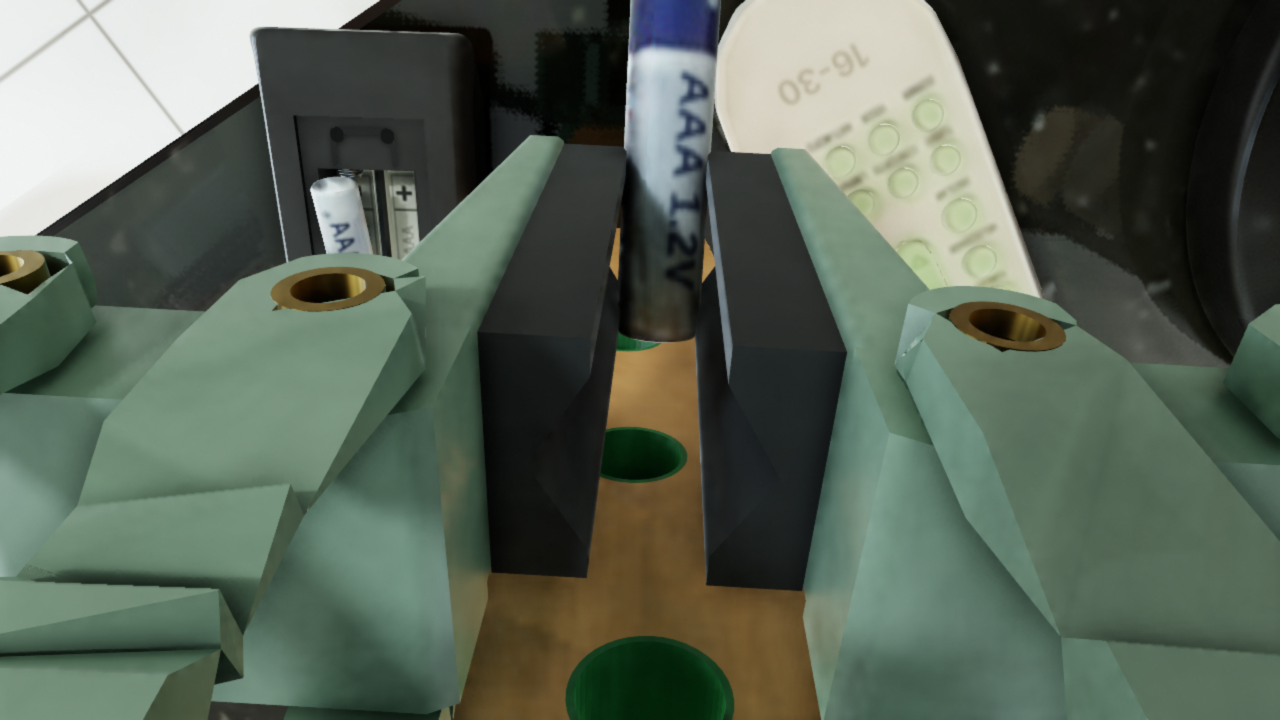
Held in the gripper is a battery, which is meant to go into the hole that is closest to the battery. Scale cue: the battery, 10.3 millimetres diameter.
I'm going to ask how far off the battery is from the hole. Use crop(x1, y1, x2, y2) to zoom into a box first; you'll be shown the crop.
crop(390, 0, 1080, 690)
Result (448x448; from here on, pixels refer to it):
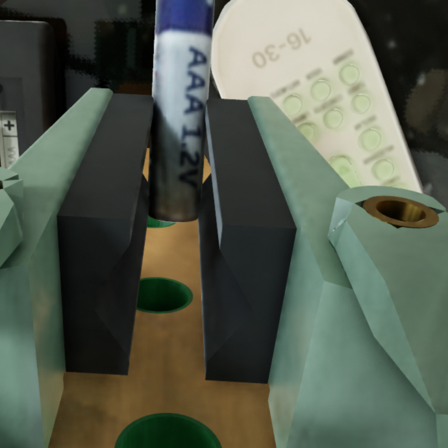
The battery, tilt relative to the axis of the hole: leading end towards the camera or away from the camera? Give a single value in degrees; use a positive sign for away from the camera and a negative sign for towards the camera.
-11
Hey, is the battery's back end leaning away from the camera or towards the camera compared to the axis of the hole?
Away
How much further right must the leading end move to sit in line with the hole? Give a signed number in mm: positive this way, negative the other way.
-2
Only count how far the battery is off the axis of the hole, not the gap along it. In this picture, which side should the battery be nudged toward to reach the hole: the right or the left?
It should be nudged toward the left.
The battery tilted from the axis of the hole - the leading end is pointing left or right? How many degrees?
0°
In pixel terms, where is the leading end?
(173, 218)
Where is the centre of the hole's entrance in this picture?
(157, 294)
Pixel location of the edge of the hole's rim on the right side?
(189, 295)
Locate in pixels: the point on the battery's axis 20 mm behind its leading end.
(179, 111)
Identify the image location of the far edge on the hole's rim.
(158, 278)
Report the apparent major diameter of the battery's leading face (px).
54
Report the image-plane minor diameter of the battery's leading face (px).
10
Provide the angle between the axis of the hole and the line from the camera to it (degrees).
60
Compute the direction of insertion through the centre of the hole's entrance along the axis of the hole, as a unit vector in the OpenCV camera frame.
[-0.04, 0.91, 0.40]
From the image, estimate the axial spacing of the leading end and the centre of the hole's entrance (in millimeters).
17
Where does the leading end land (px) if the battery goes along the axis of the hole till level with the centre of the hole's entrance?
(169, 293)
